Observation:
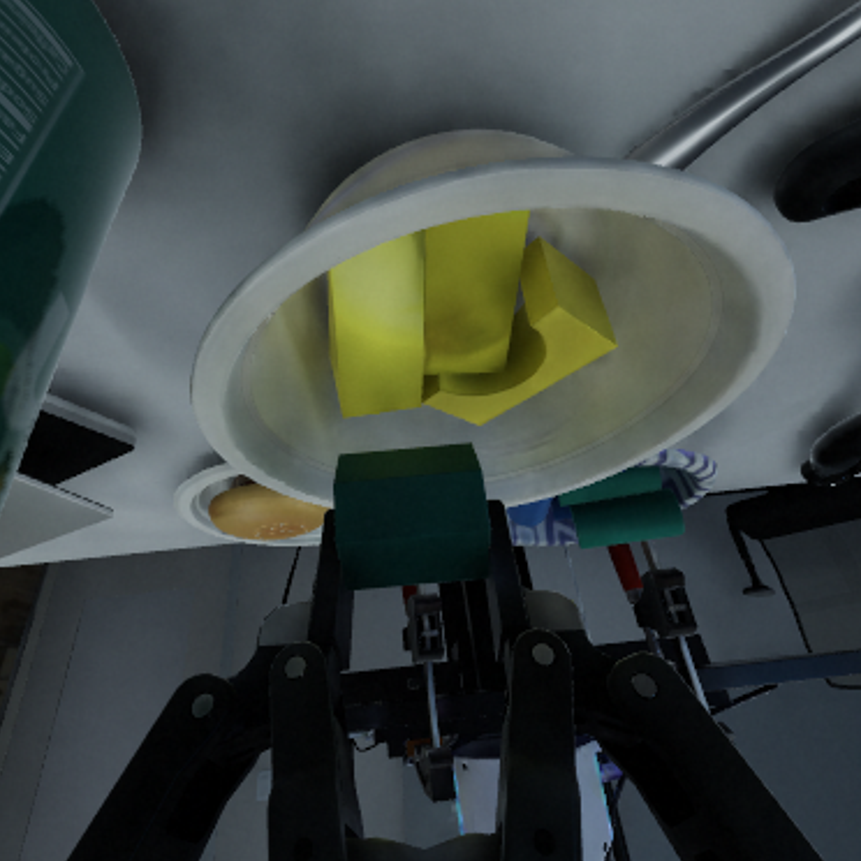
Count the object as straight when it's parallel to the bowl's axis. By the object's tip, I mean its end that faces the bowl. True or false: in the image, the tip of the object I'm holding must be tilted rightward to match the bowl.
False
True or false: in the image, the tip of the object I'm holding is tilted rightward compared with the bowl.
True
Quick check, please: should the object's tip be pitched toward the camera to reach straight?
No
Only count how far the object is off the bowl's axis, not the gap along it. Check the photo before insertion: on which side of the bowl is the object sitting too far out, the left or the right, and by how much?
The left, 23.5 mm
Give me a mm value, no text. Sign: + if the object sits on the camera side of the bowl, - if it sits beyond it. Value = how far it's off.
-8.9
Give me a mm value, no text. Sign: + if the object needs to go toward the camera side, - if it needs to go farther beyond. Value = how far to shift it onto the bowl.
8.9
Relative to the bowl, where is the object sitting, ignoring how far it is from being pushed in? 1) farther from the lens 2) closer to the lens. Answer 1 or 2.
1
